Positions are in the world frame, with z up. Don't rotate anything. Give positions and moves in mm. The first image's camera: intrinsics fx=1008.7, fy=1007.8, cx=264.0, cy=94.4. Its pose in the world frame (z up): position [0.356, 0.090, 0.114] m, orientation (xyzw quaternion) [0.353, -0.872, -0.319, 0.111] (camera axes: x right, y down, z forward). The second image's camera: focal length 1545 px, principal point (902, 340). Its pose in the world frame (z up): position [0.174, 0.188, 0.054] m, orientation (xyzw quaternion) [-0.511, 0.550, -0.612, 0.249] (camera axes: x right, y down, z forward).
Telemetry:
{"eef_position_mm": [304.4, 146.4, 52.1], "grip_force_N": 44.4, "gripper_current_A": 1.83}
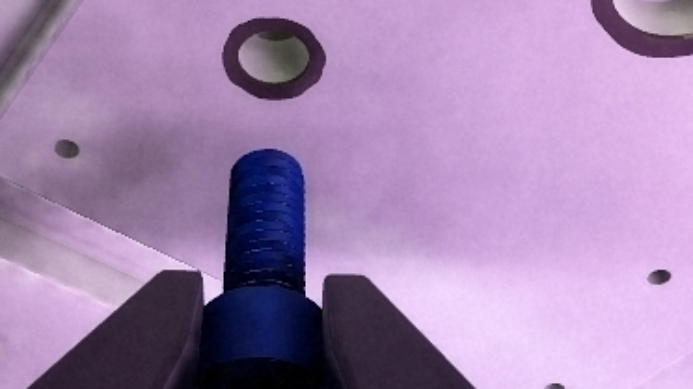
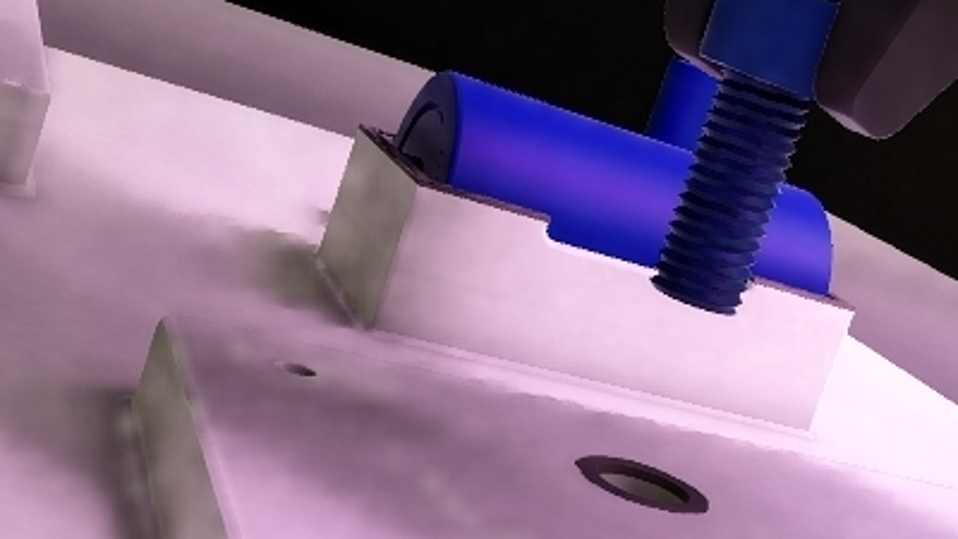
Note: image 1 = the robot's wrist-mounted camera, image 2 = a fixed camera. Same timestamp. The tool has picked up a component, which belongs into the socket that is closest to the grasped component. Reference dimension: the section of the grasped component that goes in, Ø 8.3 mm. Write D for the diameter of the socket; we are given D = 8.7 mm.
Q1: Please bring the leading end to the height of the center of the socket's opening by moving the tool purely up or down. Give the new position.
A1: [304.4, 146.4, 34.2]

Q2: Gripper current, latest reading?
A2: 1.83 A
